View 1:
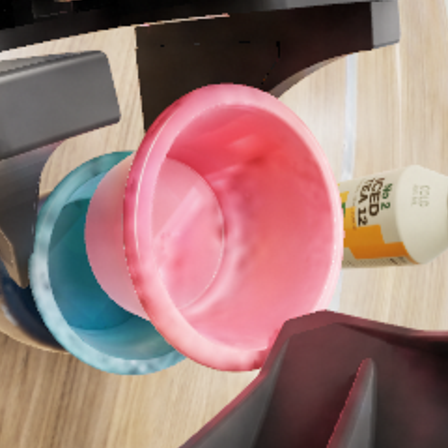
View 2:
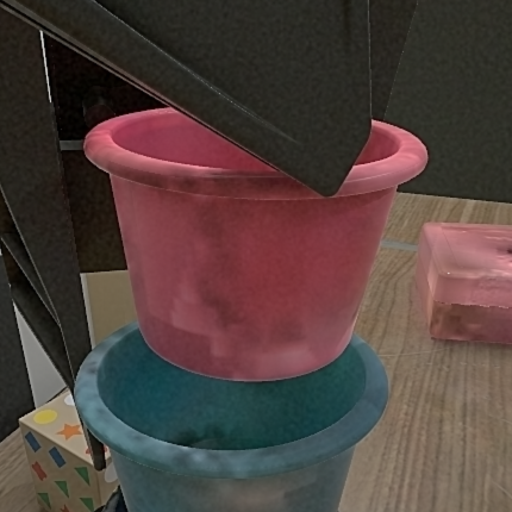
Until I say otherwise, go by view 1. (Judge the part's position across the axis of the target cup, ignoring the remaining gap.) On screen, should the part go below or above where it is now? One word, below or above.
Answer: below
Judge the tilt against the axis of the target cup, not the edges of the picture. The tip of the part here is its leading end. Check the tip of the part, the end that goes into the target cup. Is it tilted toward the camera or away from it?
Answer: Toward the camera
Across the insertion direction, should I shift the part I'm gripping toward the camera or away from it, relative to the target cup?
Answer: I should shift it toward the camera.
